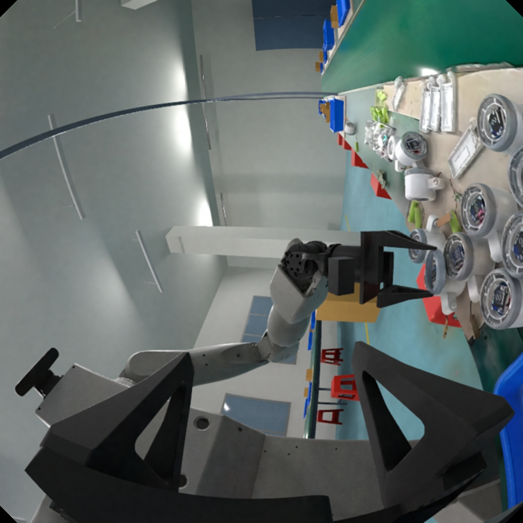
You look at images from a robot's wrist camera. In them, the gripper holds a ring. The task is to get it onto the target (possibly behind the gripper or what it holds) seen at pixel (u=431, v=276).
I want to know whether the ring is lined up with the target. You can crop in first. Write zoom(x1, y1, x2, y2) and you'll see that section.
zoom(400, 230, 500, 330)
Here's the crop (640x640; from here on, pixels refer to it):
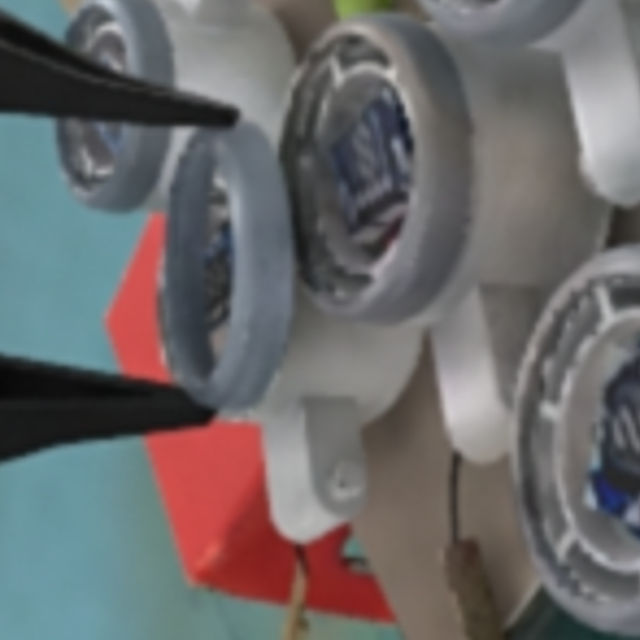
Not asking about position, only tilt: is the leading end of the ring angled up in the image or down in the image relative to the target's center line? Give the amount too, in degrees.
Up, 3.1°
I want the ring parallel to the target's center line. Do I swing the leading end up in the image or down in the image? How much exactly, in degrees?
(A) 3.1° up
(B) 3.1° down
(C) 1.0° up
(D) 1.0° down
B
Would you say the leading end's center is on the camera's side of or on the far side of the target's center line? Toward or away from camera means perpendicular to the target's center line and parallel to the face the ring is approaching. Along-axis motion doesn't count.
Camera's side
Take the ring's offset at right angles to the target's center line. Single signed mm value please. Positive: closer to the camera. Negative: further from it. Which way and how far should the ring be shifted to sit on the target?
-32.6
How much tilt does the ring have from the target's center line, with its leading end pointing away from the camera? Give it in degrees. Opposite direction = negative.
-10.7
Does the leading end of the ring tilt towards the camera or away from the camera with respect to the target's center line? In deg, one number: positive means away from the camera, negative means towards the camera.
-10.7
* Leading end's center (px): (245, 264)
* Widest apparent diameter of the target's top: 228 px
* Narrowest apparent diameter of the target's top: 102 px
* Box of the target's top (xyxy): [155, 179, 258, 406]
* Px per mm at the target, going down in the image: 4.4
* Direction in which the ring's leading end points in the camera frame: [0.93, 0.00, -0.36]
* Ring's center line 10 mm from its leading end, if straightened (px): (206, 262)
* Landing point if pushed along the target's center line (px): (275, 266)
